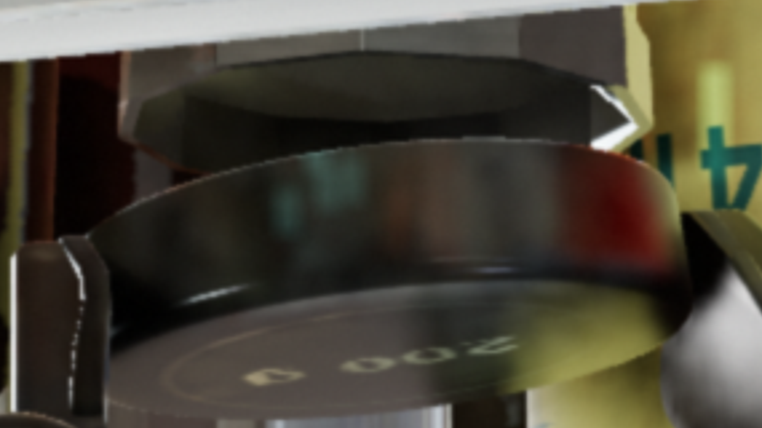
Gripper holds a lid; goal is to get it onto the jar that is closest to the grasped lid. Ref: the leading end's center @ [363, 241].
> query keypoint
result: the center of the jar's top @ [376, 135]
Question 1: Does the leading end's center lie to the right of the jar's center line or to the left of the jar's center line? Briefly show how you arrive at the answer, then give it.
Leading end at [363, 241], jar at [376, 135]
Gap along the axis ≈ 10.9 mm
Pushed straight on, it lands at [364, 135]
Its miss has a component of 12.1 px left
Scale that way ≈ 10.13 px/mm
Offset = 12.1 / 10.13 = 1.2 mm
Final answer: Left
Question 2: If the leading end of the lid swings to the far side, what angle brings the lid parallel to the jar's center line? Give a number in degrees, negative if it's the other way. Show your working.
Leading end at [363, 241]
10 mm back along its center line: [377, 340]
If it were straight, that would be at [363, 342]
The difference has a component of 1.1 px to the near side
At about 1.6 px/mm, that's 1.1 / 1.6 = 0.7 mm
Its back end leans asin(0.7 / 10) = 4° that way, so its leading end points to the far side
Final answer: -4
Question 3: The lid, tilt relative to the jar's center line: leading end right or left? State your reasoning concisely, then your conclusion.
Leading end at [363, 241]
10 mm back along its center line: [377, 340]
If it were straight, that would be at [363, 342]
The difference has a component of 14.3 px right
At about 10.5 px/mm, that's 14.3 / 10.5 = 1.4 mm
Its back end leans asin(1.4 / 10) = 8° that way, so its leading end points left
Final answer: Left
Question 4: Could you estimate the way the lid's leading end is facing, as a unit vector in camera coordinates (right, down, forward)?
[-0.07, -0.93, 0.36]
